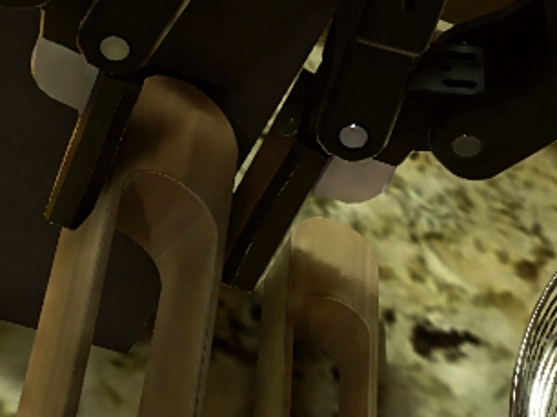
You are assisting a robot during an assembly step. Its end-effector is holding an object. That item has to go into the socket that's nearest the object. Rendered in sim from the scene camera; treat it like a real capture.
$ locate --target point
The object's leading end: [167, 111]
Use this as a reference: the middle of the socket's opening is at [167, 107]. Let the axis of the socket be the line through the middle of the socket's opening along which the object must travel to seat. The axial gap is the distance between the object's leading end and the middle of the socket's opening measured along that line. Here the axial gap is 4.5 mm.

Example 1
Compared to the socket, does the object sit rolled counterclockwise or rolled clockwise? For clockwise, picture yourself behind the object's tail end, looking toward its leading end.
Clockwise
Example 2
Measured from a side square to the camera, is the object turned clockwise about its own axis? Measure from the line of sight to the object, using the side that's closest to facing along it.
Yes
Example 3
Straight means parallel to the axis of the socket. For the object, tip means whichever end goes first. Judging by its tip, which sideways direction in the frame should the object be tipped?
Left
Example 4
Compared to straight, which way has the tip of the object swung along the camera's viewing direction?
Away from the camera
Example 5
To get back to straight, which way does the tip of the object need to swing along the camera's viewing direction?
Toward the camera
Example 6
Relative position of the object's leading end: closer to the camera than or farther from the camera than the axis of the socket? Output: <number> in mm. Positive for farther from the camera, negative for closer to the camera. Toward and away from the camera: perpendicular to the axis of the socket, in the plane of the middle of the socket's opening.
-3.3
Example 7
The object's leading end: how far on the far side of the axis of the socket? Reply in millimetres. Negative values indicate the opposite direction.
-3.3
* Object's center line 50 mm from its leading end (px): [130, 305]
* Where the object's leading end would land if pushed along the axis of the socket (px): [169, 96]
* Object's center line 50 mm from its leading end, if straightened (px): [150, 313]
